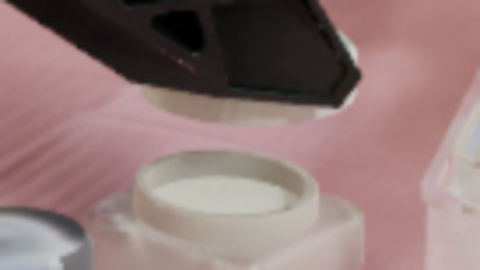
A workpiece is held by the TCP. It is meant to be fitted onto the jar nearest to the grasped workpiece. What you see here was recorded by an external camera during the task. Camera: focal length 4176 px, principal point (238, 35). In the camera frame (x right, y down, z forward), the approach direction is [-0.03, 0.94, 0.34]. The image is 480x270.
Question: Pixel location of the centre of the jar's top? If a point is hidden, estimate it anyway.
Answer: (227, 182)
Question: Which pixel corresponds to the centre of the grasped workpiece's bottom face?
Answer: (246, 89)
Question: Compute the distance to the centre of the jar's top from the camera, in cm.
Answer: 57.0 cm
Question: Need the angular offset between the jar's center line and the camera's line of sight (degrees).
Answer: 68 deg
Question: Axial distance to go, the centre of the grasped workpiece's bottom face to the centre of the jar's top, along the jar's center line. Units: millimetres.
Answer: 10.4 mm
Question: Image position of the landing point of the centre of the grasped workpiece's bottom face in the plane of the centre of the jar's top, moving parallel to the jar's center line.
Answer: (243, 159)
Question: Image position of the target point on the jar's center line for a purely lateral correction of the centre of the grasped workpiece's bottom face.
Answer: (229, 110)
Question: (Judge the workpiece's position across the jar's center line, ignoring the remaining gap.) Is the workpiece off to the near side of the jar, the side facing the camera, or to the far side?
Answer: far
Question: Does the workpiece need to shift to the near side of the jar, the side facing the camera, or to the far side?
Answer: near
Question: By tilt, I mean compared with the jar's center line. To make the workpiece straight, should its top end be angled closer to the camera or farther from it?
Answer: It should be angled closer to the camera.
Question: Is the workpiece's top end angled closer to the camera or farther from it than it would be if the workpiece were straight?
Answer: It's angled farther from the camera.
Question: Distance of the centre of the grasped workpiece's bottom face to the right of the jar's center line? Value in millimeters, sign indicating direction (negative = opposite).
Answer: +2.2
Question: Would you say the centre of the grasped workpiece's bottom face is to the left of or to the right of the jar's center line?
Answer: right
